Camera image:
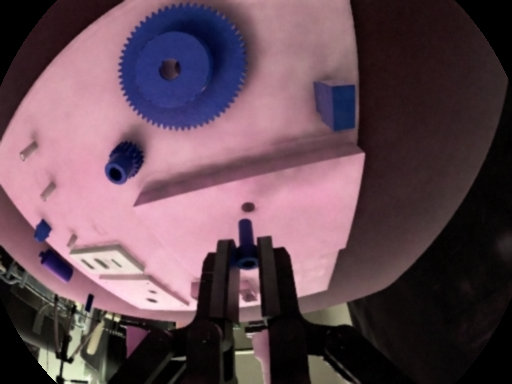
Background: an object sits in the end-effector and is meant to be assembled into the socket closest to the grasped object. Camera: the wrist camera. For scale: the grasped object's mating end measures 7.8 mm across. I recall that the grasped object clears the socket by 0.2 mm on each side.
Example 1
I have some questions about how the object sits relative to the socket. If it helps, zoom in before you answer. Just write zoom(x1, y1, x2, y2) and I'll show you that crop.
zoom(200, 170, 300, 270)
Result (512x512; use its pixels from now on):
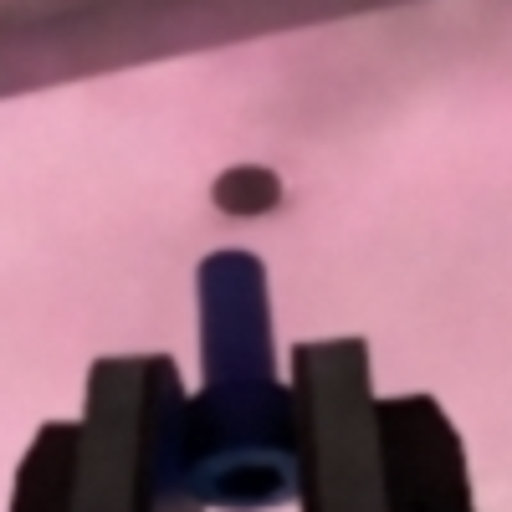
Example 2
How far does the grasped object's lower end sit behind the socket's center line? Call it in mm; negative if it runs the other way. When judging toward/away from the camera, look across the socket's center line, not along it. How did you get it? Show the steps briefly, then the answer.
Leading end at (230, 270), socket at (247, 192)
Gap along the axis ≈ 12.2 mm
Pushed straight in, it lands at (224, 192)
Its miss has a component of 1.7 px toward the viewer
Scale that way ≈ 6.03 px/mm
Offset = 1.7 / 6.03 = 0.3 mm
=> -0.3
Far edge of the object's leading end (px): (233, 293)
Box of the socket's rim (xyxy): [212, 166, 282, 217]
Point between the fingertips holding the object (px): (244, 463)
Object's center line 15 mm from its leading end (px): (240, 381)
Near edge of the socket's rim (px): (245, 166)
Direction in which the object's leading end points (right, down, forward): [-0.10, -0.62, 0.78]
